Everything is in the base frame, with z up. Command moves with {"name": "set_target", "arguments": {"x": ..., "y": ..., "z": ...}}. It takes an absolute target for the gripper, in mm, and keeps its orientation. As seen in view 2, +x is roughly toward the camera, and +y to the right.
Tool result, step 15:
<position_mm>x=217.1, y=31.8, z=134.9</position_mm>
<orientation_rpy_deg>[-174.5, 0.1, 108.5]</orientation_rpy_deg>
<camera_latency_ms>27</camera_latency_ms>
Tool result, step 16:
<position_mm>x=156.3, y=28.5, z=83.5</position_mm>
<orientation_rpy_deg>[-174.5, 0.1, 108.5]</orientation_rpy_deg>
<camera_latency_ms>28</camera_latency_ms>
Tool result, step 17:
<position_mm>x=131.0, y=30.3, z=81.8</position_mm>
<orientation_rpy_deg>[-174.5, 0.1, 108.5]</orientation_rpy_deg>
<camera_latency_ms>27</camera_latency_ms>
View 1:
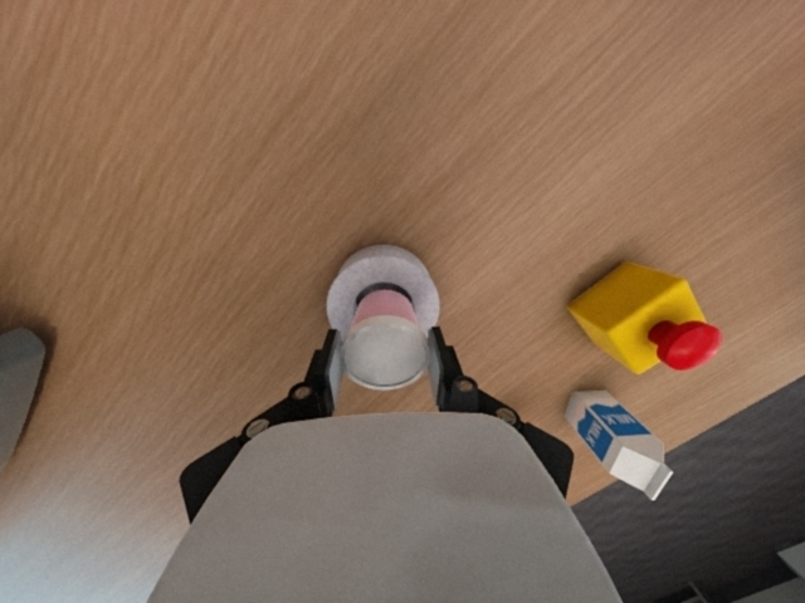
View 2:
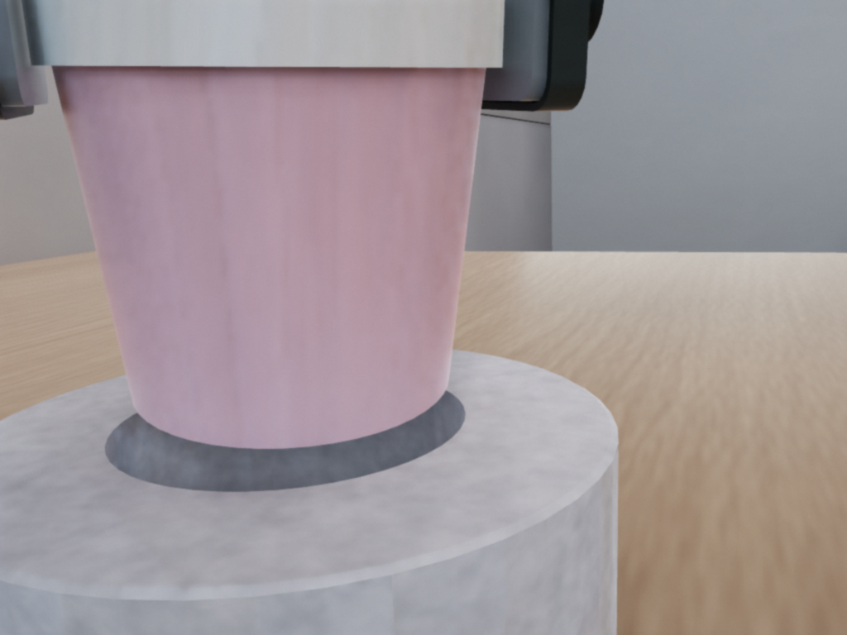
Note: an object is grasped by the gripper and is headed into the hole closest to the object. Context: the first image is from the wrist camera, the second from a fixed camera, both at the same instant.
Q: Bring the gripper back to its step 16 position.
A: {"name": "set_target", "arguments": {"x": 156.3, "y": 28.5, "z": 83.5}}

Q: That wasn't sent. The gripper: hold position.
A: {"name": "set_target", "arguments": {"x": 131.0, "y": 30.3, "z": 81.8}}

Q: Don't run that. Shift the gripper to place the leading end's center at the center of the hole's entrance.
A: {"name": "set_target", "arguments": {"x": 131.4, "y": 29.4, "z": 75.6}}

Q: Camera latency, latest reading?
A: 27 ms
